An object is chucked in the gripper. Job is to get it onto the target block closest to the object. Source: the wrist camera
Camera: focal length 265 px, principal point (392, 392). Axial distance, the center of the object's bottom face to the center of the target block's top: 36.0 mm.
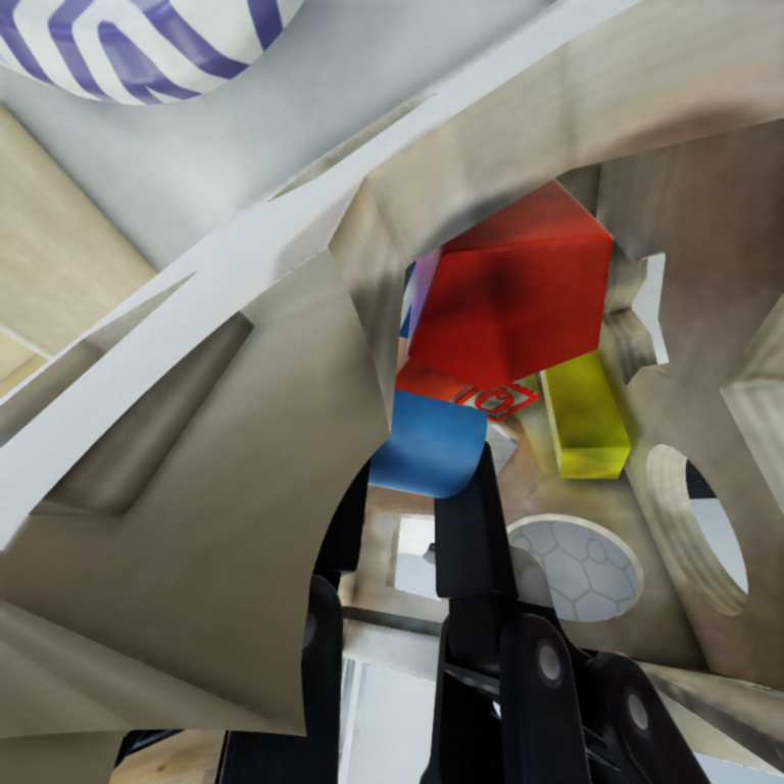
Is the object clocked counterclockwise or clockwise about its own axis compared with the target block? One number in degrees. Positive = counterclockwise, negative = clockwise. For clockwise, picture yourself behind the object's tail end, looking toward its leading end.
+12
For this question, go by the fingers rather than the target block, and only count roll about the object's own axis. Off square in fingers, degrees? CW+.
-11°
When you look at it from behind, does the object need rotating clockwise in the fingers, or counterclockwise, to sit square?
clockwise
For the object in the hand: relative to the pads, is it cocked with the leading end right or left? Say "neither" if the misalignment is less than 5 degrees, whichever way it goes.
neither
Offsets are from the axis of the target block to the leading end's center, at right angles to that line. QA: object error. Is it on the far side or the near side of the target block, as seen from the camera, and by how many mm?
Near side, 33 mm
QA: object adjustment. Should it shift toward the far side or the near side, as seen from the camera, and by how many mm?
Far side, 33 mm
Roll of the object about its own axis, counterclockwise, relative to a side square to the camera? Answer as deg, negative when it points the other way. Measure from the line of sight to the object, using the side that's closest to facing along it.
-13
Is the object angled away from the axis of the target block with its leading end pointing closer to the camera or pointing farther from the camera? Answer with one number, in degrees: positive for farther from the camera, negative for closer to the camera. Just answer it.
-4
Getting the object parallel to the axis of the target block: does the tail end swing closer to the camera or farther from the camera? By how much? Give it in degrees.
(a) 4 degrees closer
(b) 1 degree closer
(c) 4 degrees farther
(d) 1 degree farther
a
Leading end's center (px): (408, 432)
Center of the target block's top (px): (411, 402)
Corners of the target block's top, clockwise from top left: (415, 350), (477, 378), (408, 436), (361, 420)
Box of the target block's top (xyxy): [361, 350, 477, 436]
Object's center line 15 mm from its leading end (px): (404, 479)
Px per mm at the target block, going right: 2.0
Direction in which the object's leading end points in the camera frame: [0.13, -0.82, 0.56]
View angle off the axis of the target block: 54 degrees
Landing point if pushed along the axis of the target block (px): (415, 353)
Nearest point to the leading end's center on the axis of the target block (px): (405, 471)
